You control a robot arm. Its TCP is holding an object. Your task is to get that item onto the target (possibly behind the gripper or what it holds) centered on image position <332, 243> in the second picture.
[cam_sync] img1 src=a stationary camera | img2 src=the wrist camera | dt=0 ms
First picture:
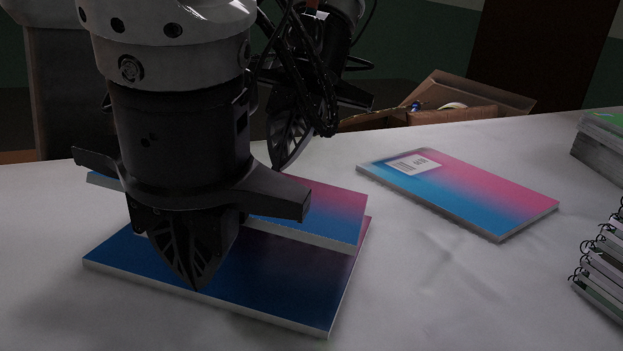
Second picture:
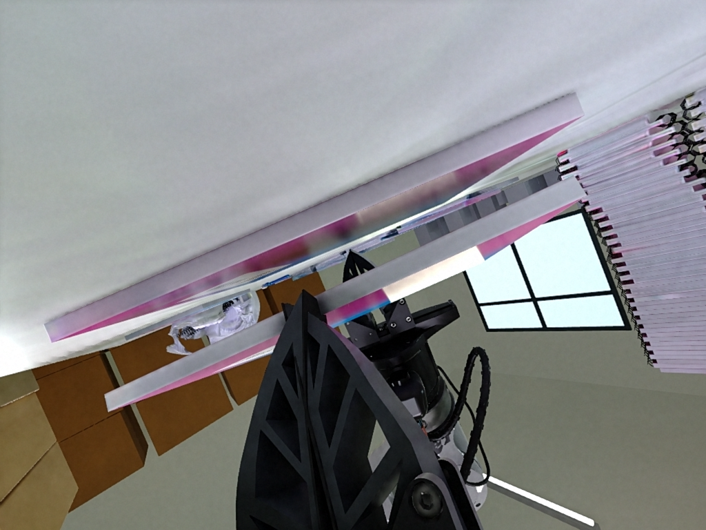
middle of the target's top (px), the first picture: x=247, y=234
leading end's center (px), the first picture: x=249, y=193
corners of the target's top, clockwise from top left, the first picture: x=81, y=257, x=195, y=173, x=372, y=216, x=329, y=332
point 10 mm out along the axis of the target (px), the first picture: x=247, y=224
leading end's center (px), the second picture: x=354, y=300
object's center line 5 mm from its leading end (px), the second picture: x=357, y=308
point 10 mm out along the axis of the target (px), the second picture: x=338, y=257
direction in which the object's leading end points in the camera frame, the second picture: [-0.39, -0.90, 0.20]
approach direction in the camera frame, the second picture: [-0.38, -0.92, -0.03]
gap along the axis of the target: 39.9 mm
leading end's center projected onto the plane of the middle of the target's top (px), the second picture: x=331, y=243
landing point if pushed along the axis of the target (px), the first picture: x=246, y=234

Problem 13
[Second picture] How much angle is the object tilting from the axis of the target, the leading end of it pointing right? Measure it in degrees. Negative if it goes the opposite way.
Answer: 0

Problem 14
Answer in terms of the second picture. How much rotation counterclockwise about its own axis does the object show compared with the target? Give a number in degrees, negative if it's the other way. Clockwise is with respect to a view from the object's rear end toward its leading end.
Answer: 5

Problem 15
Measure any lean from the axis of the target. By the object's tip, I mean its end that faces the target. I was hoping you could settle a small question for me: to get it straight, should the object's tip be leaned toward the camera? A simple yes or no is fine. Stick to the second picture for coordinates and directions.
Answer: Yes

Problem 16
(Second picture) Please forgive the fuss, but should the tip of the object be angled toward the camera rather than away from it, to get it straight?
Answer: Yes

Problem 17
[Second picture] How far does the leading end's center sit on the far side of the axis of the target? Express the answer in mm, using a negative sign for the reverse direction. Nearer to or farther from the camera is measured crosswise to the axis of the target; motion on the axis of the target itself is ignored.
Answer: -0.3
